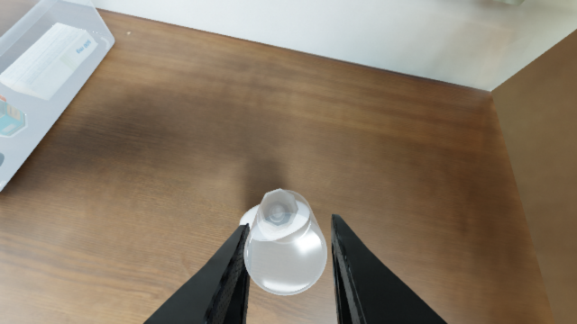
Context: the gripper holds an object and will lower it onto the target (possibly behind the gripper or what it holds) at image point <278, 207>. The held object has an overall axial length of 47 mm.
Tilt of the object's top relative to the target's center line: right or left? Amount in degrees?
Left, 4°
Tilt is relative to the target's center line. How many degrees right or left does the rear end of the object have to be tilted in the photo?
4° right.
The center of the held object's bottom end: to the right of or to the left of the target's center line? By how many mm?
Right, 2 mm
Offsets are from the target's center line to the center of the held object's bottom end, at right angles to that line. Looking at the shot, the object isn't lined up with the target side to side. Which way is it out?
Right
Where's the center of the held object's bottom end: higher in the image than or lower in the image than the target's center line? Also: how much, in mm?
Lower, 8 mm
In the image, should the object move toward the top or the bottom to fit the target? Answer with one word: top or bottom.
top
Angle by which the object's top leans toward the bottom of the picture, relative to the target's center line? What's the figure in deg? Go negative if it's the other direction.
24
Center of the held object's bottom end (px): [284, 217]
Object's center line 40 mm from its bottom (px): [285, 247]
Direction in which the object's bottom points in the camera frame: [-0.03, -0.03, 1.00]
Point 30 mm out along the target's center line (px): [282, 197]
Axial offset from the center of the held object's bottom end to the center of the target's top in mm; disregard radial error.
Unclear when looking along the axis: probably 11 to 26 mm. A look from the side would settle it.
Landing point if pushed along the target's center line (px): [282, 220]
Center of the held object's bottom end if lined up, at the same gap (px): [280, 203]
